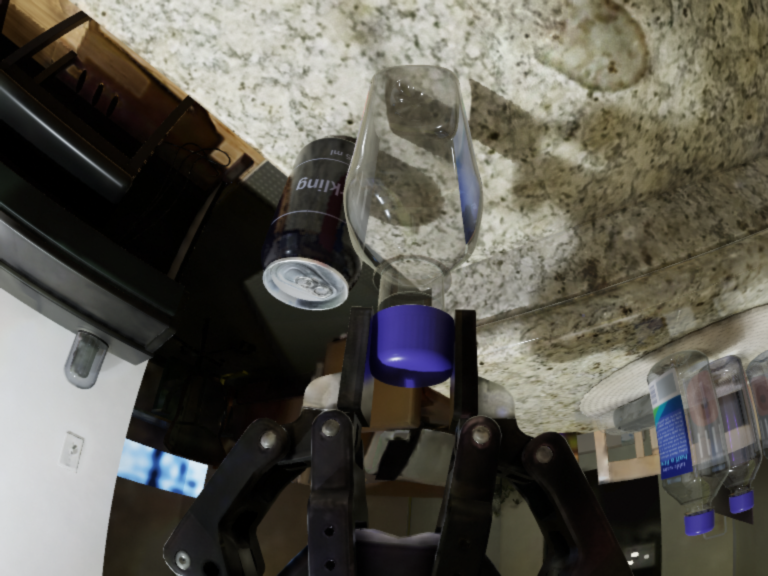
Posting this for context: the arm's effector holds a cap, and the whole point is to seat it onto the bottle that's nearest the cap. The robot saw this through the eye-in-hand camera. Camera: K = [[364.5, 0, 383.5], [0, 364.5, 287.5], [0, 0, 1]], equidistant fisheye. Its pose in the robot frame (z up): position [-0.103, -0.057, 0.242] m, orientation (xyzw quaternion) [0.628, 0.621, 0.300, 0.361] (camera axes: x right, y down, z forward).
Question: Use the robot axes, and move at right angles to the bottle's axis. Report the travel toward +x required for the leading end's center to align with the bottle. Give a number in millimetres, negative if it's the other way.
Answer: 1.7
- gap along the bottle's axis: 6.6 mm
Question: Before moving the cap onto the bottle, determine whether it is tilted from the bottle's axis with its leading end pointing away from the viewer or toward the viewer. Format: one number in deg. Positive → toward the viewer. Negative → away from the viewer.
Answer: 1
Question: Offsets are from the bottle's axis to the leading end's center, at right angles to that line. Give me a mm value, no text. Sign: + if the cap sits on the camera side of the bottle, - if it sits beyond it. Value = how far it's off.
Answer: 1.7
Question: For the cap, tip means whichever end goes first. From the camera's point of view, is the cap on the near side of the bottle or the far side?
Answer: The near side.
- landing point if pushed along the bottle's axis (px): (413, 309)
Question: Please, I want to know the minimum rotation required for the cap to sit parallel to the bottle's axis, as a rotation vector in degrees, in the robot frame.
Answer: [1, -1, 0]
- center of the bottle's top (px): (411, 312)
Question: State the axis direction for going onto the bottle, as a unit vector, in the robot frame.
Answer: [0.00, 0.00, -1.00]
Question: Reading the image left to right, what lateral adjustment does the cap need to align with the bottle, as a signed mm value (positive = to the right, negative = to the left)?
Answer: -0.7 mm
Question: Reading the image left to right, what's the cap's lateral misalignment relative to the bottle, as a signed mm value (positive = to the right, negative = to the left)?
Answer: +0.7 mm
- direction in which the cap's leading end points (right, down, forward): [0.06, -0.84, 0.55]
